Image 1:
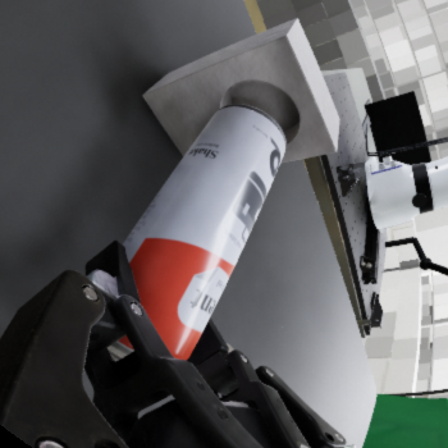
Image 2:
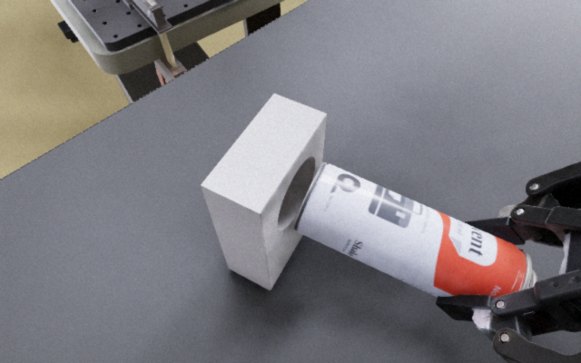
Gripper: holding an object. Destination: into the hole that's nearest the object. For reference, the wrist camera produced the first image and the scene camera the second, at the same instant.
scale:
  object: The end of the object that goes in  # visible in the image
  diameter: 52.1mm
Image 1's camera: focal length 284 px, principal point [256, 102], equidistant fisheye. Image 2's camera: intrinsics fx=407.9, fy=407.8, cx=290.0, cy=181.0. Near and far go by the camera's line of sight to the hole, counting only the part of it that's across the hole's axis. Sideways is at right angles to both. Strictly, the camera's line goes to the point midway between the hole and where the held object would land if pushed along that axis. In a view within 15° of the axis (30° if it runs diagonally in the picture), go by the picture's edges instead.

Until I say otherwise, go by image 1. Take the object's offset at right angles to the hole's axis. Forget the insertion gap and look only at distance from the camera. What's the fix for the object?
Move it toward the camera.
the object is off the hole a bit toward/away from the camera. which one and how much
away, 12.4 mm
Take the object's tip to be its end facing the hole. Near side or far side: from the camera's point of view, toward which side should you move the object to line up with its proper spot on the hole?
Near side
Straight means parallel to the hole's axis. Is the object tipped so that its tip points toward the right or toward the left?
Its tip points toward the right.
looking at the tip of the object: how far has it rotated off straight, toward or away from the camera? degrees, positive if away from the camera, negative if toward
-8.3°
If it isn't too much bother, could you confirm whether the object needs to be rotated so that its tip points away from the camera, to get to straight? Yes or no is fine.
Yes
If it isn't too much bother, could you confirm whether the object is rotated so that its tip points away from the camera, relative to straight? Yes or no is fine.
No
